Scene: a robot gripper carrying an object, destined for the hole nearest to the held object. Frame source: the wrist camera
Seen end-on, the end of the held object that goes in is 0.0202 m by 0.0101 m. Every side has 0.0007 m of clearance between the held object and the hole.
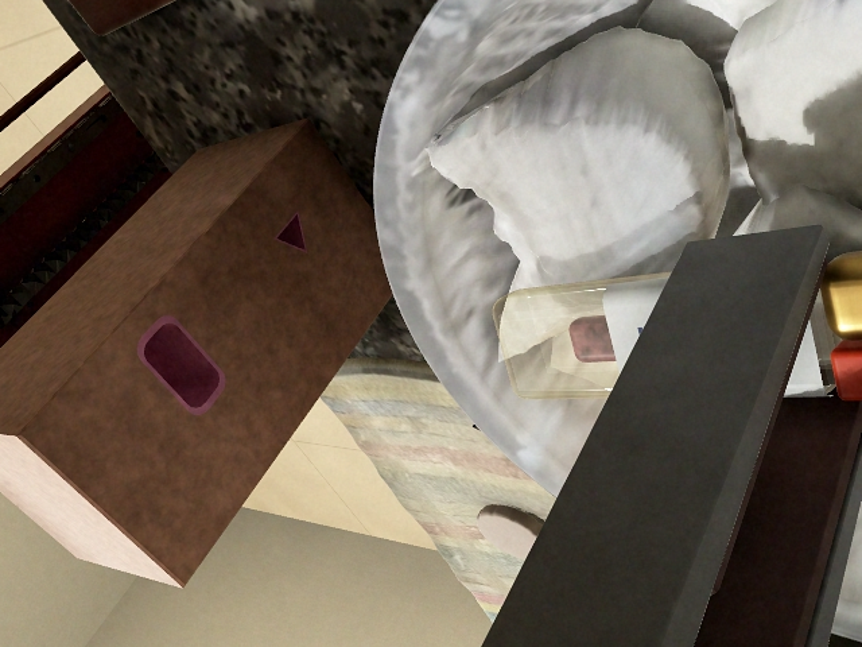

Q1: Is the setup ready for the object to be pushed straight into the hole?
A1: No. Turn the object 26 deg counterclockwise, as seen from its back end. Move the object 0.0033 m down in the image and 0.0148 m toward the camera. Then slide it straight in.
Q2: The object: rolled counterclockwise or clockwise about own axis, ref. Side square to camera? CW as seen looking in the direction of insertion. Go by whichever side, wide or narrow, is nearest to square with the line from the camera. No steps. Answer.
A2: Counterclockwise
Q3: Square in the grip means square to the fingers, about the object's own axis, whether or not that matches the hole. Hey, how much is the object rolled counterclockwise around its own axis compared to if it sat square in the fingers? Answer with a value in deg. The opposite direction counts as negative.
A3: -27
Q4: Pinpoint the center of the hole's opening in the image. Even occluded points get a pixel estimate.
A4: (182, 365)
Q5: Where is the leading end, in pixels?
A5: (511, 345)
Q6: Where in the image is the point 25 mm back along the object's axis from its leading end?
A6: (627, 337)
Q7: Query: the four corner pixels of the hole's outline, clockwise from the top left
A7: (169, 316), (224, 378), (196, 413), (138, 351)
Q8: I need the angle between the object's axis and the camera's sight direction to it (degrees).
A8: 51 deg
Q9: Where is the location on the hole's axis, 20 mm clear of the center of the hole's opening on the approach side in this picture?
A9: (231, 365)
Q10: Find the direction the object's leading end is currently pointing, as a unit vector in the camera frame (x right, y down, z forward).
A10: [-0.72, 0.06, 0.69]
